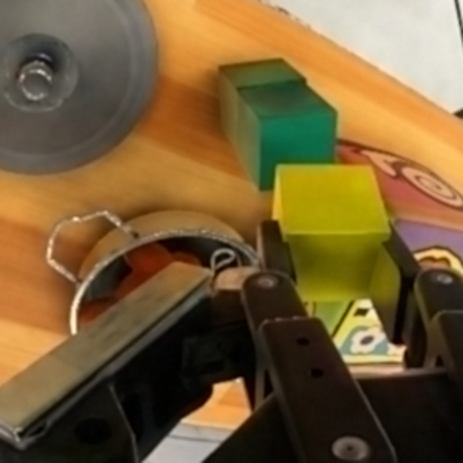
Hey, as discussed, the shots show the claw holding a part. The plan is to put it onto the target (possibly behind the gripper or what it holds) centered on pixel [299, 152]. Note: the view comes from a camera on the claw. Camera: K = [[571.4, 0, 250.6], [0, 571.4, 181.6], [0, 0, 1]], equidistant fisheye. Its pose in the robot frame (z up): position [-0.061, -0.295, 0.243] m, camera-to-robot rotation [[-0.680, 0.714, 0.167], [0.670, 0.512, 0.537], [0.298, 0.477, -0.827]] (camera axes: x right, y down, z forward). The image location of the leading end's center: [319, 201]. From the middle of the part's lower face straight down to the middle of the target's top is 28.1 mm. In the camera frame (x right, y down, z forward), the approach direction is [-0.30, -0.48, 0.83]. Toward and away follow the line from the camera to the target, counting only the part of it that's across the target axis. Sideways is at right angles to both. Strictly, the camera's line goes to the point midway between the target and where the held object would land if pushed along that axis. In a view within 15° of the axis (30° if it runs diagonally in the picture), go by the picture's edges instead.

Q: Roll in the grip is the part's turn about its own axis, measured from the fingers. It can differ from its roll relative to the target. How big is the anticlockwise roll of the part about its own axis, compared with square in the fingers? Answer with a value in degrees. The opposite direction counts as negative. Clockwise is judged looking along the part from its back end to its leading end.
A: -1
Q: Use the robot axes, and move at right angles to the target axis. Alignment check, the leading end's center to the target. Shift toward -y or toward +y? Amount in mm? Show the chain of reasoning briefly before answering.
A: Move to the right ≈ 5.0 mm, along [-0.99, 0.15, 0.00]
Move away from the viewer ≈ 0.0 mm, along [0.15, 0.99, 0.00]
y: 5.0 × 0.15 + 0.0 × 0.99 = 0.8 mm
Answer: +y, 0.8 mm
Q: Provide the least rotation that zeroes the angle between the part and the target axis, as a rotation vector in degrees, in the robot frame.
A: [-3, -19, 0]
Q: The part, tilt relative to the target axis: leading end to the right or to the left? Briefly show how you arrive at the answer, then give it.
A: Leading end at [319, 201]
20 mm back along its center line: [327, 247]
If it were straight, that would be at [346, 236]
The difference has a component of 22.2 px to the left
At about 3.44 px/mm, that's 22.2 / 3.44 = 6.5 mm
Its back end leans asin(6.5 / 20) = 19° that way, so its leading end points to the right
Answer: Right
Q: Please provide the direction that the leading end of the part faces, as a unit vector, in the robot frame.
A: [-0.32, 0.05, -0.95]
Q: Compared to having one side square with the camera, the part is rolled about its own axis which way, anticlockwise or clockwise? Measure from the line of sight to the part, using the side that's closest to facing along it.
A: Clockwise
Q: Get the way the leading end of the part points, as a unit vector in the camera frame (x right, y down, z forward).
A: [-0.03, -0.66, 0.75]
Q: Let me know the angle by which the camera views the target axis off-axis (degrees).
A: 35°
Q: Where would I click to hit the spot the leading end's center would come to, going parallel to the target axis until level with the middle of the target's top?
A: [288, 161]
